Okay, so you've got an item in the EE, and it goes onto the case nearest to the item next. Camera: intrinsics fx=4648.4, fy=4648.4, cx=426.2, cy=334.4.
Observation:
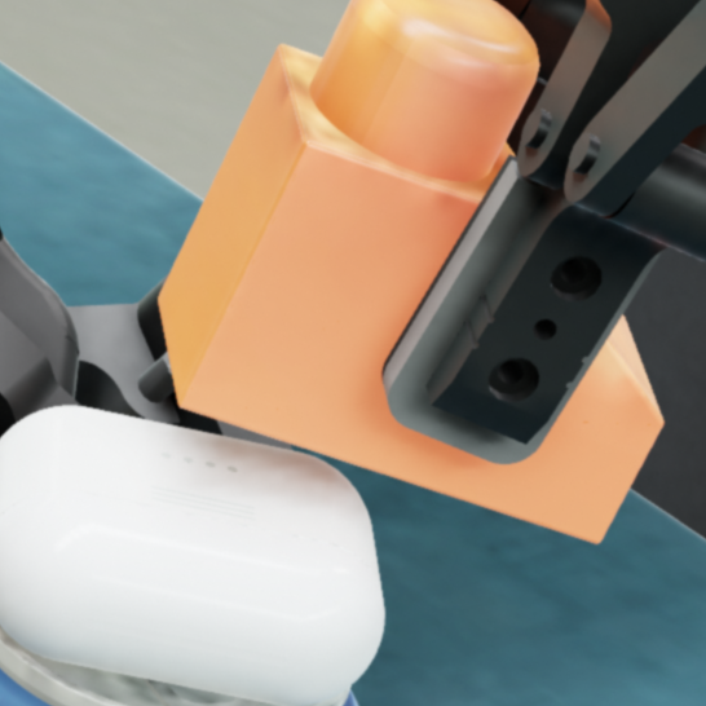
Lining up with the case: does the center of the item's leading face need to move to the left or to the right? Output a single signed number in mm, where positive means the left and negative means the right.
19.6

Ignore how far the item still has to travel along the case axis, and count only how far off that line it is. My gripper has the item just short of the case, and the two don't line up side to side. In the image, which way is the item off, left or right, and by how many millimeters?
Right, 19.6 mm

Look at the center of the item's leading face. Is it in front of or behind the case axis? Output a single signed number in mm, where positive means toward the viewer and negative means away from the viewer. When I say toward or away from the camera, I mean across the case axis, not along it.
-18.0

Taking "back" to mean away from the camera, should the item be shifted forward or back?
forward

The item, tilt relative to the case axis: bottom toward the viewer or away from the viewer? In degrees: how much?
1° toward

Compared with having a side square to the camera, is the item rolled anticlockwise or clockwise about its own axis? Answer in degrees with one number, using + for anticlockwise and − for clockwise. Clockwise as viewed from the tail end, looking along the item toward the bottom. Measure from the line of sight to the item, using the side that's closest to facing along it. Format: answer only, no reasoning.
20

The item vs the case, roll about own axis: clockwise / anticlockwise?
anticlockwise

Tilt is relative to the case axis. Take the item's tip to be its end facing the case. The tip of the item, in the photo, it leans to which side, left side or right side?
left

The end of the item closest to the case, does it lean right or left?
It leans left.

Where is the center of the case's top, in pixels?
(201, 484)

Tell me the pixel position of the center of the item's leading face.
(376, 422)

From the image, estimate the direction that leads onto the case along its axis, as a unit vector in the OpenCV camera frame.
[-0.28, 0.87, 0.42]

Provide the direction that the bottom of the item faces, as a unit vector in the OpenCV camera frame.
[-0.42, 0.82, 0.39]

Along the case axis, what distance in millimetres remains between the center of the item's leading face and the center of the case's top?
7.2 mm

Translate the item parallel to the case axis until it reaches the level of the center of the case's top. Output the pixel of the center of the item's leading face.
(362, 469)
